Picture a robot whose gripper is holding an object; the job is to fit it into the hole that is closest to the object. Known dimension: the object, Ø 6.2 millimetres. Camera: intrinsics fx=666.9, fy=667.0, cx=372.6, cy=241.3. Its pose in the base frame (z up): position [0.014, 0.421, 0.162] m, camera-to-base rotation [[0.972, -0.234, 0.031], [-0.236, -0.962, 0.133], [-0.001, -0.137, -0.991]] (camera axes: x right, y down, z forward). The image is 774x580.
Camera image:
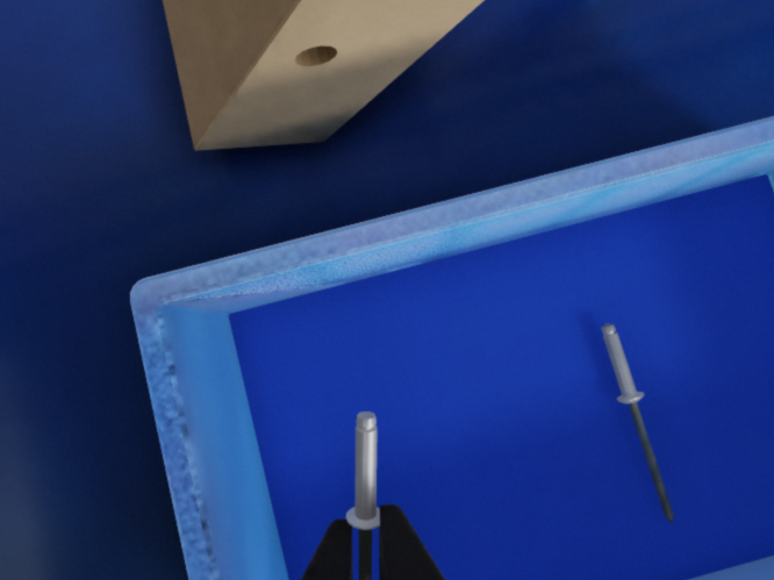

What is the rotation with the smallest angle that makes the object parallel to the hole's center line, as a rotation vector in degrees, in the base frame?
[-18, 0, 14]

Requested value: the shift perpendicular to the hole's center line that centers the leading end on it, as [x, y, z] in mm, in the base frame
[5.4, 0.0, -7.6]

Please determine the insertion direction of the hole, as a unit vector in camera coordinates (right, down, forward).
[-0.24, -0.96, 0.13]

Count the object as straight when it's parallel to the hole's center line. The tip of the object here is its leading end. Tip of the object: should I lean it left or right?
Left.

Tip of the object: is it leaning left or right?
Right.

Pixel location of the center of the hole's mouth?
(316, 56)

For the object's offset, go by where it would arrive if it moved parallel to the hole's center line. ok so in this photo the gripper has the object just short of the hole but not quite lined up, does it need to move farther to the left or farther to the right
farther to the right

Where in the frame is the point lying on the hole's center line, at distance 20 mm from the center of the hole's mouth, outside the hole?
(342, 164)

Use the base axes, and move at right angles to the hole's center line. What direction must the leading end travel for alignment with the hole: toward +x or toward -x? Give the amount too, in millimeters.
+x, 5 mm

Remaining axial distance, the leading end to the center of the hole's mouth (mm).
60 mm

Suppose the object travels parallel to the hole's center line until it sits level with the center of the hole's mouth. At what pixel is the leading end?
(279, 44)

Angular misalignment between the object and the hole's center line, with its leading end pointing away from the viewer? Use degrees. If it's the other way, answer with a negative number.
-19

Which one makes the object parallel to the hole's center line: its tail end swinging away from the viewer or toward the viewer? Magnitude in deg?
Toward, 19°

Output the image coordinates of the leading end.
(366, 411)

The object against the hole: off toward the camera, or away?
toward the camera
